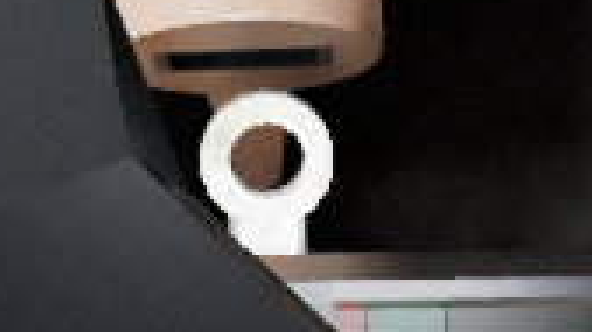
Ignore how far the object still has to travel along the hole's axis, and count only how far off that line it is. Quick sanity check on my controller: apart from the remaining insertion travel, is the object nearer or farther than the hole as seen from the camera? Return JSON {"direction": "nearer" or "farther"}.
{"direction": "farther"}
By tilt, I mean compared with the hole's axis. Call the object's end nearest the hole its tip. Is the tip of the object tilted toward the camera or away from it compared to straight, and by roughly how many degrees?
Toward the camera, 21°
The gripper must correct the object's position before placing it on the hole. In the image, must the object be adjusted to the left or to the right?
To the left
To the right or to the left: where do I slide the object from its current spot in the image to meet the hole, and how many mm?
To the left, 2 mm
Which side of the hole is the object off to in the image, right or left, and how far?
Right, 2 mm
